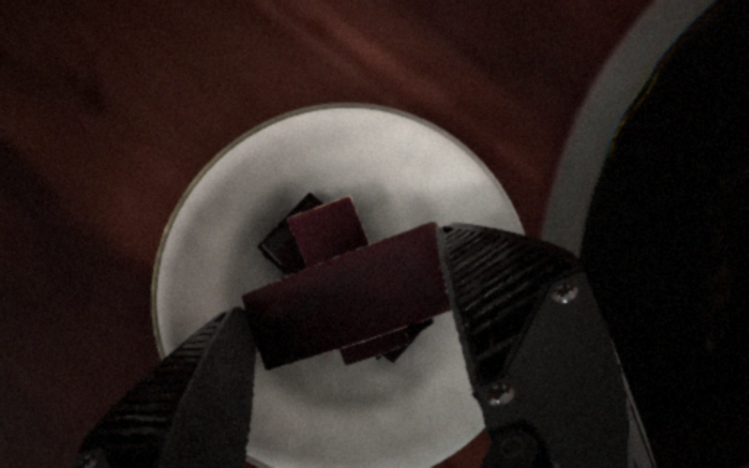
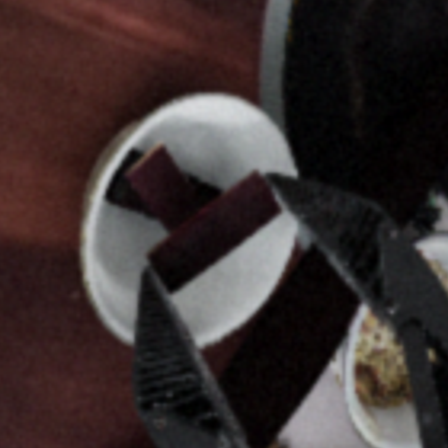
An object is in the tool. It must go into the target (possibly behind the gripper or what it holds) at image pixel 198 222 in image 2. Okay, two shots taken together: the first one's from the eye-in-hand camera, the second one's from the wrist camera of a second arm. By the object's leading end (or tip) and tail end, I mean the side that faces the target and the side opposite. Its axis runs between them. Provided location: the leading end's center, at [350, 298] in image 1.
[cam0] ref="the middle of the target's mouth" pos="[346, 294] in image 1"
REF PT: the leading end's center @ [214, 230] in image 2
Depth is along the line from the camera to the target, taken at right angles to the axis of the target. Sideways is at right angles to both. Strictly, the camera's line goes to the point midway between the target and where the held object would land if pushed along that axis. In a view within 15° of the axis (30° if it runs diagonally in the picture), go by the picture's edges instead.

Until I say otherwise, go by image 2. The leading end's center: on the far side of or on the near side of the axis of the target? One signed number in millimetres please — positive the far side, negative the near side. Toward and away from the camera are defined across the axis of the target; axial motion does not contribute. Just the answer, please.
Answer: +0.8

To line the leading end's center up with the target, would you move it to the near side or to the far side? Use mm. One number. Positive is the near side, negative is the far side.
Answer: +0.8

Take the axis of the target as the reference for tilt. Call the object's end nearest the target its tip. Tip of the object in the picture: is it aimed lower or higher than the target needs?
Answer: higher

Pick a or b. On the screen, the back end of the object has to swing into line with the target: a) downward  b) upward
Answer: b

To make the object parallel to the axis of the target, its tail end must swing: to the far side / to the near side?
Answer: Far side
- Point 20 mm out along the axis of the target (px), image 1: [348, 299]
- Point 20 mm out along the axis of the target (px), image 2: [224, 238]
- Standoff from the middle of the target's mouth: 10.5 mm
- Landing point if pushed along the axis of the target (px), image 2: [200, 222]
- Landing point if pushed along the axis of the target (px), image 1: [349, 295]
